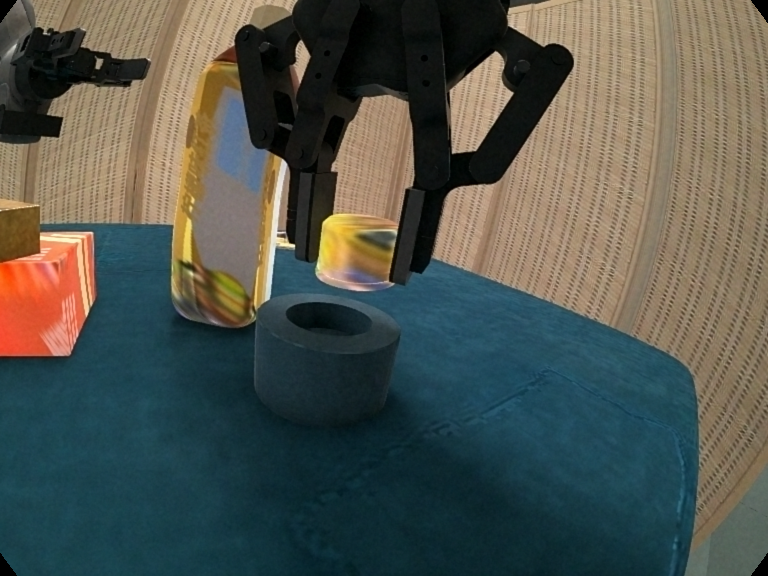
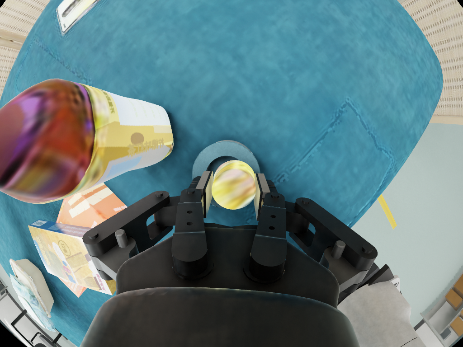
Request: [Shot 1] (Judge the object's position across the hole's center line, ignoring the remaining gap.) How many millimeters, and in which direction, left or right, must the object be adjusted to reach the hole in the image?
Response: 9 mm, left

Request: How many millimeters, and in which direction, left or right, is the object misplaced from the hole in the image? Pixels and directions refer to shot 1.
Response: 9 mm, right

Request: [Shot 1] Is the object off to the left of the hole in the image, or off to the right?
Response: It's off to the right.

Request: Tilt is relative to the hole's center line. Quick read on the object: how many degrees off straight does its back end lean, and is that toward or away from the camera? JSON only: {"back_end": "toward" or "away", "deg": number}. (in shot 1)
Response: {"back_end": "toward", "deg": 9}

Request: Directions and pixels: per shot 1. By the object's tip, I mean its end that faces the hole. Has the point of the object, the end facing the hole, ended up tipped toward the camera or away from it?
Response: Away from it

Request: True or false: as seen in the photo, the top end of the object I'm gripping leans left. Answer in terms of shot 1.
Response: True

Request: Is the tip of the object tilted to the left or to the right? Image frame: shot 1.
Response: The tip is tilted to the right.

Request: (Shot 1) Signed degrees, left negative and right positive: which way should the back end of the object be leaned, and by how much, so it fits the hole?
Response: +3°
